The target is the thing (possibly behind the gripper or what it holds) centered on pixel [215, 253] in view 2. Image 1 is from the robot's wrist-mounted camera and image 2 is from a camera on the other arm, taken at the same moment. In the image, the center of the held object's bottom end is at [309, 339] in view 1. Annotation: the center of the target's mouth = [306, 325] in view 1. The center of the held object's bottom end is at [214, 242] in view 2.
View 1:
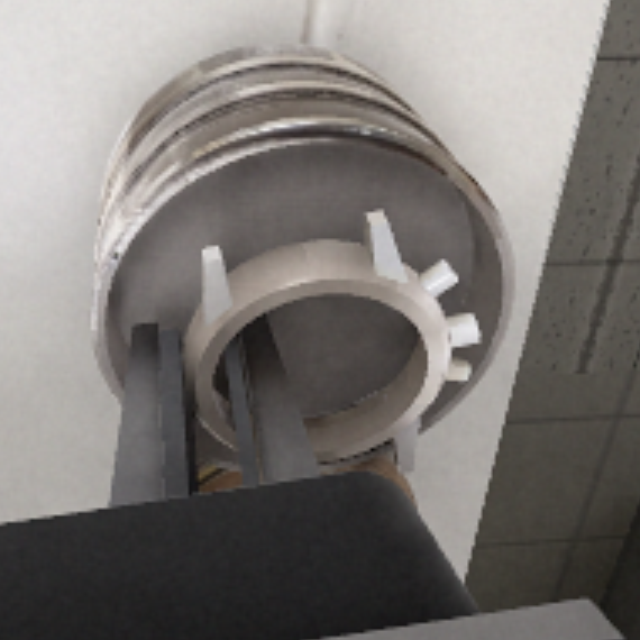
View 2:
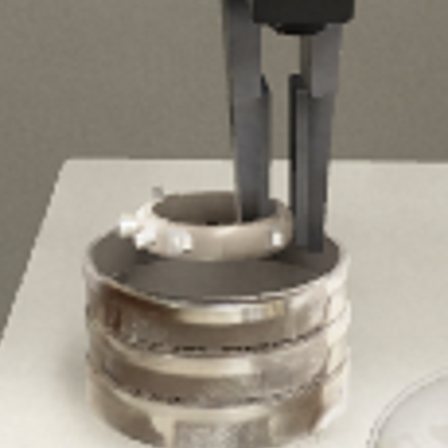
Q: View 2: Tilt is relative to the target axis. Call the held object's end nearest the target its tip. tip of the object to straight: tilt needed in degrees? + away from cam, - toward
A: +4°

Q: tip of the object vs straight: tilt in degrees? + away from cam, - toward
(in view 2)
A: -4°

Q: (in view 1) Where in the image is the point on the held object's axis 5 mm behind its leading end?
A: [315, 361]

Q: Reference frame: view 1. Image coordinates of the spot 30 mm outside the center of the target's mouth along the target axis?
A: [348, 468]

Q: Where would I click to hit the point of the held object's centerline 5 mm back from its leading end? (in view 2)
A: [214, 223]

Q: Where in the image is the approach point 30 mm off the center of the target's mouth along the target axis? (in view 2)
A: [214, 141]

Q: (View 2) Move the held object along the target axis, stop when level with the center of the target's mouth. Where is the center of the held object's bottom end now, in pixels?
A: [215, 252]

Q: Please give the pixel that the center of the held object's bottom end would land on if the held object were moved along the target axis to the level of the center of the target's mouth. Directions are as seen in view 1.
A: [306, 328]
